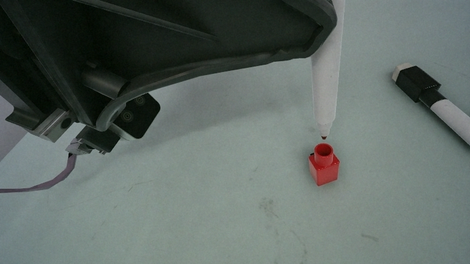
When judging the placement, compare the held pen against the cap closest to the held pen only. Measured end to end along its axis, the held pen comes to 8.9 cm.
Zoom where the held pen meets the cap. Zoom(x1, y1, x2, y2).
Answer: zoom(290, 90, 390, 190)
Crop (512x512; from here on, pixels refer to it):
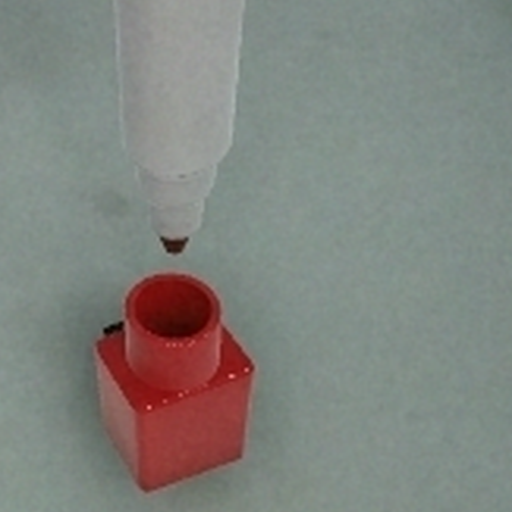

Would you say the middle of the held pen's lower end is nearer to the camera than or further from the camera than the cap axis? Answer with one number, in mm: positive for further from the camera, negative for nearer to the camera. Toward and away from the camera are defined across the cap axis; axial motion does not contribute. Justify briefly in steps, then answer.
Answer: Lower end at (174,249), cap at (172,308)
Gap along the axis ≈ 2.5 mm
Pushed straight in, it lands at (174,261)
Its miss has a component of 46.3 px further from the camera
Scale that way ≈ 7.79 px/mm
Offset = 46.3 / 7.79 = 5.9 mm
=> 5.9
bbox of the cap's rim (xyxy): [133, 279, 211, 338]
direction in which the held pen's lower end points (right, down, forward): [0.35, 0.59, 0.73]
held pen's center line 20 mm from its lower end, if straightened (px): (174,124)
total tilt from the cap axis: 1°
